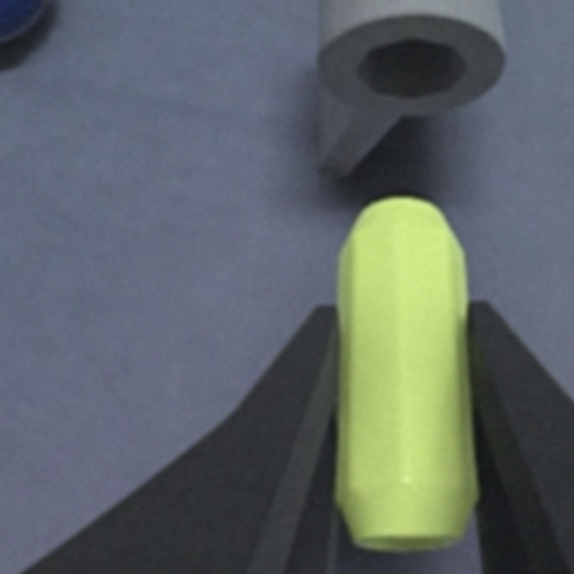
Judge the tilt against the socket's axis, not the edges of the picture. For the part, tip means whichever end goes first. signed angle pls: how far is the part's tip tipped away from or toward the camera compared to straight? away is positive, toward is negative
+12°

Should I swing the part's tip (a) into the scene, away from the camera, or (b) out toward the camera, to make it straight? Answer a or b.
b

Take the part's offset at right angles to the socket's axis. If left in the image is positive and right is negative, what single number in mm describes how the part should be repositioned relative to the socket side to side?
-3.0 mm

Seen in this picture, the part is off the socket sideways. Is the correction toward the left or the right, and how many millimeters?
Toward the right, 3.0 mm

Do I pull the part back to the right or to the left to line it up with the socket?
right
